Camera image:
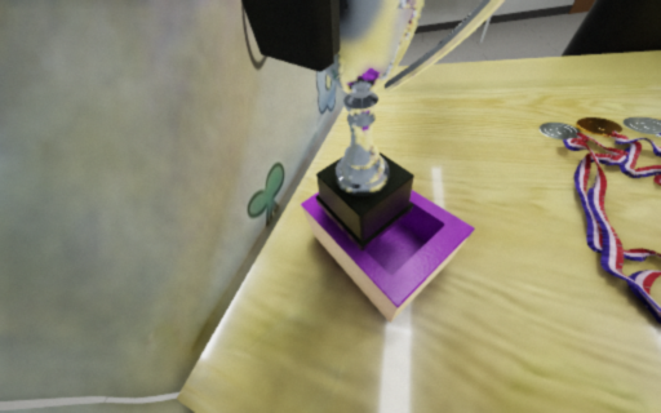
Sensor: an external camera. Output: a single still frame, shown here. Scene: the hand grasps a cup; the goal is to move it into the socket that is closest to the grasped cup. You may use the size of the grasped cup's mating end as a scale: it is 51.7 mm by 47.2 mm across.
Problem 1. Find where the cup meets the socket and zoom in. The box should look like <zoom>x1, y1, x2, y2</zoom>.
<zoom>150, 0, 560, 410</zoom>
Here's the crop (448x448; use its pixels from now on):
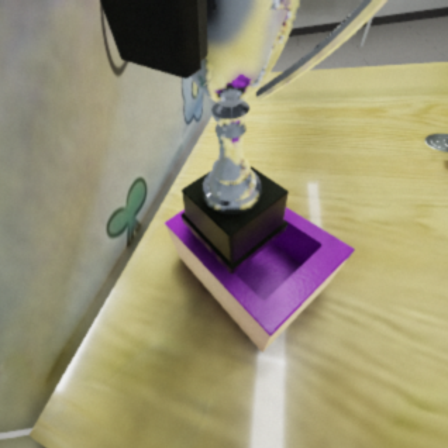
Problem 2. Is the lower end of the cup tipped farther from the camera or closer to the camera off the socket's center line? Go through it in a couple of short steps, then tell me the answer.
Lower end at (231, 225)
50 mm back along its center line: (233, 168)
If it were straight, that would be at (228, 163)
The difference has a component of 4.9 px closer to the camera
At about 1.29 px/mm, that's 4.9 / 1.29 = 3.8 mm
Its tail end leans asin(3.8 / 50) = 4° that way, so its lower end points farther from the camera
So: farther
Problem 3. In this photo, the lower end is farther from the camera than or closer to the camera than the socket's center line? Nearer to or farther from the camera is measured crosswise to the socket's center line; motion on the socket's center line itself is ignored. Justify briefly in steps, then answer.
Lower end at (231, 225), socket at (257, 241)
Gap along the axis ≈ 5.4 mm
Pushed straight in, it lands at (231, 230)
Its miss has a component of 10.7 px farther from the camera
Scale that way ≈ 1.22 px/mm
Offset = 10.7 / 1.22 = 8.8 mm
So: farther
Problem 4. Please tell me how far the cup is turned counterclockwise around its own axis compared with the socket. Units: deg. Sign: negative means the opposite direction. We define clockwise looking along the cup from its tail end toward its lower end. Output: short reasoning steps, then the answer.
Across its lower end, its midline runs from (204, 245) to (256, 206)
Matched to the socket, that would run from (204, 246) to (256, 206)
So it's rolled about 1° clockwise
So: -1
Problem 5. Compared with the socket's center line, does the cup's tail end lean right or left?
right
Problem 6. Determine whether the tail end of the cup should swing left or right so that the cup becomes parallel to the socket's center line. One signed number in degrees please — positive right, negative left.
-3
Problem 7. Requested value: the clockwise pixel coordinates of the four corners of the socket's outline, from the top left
(199, 238), (252, 198), (323, 244), (263, 301)
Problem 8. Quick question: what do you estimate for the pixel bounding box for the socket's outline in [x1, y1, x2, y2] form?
[199, 198, 323, 301]
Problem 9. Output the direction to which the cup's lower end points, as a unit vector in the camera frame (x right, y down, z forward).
[0.11, 0.55, 0.83]
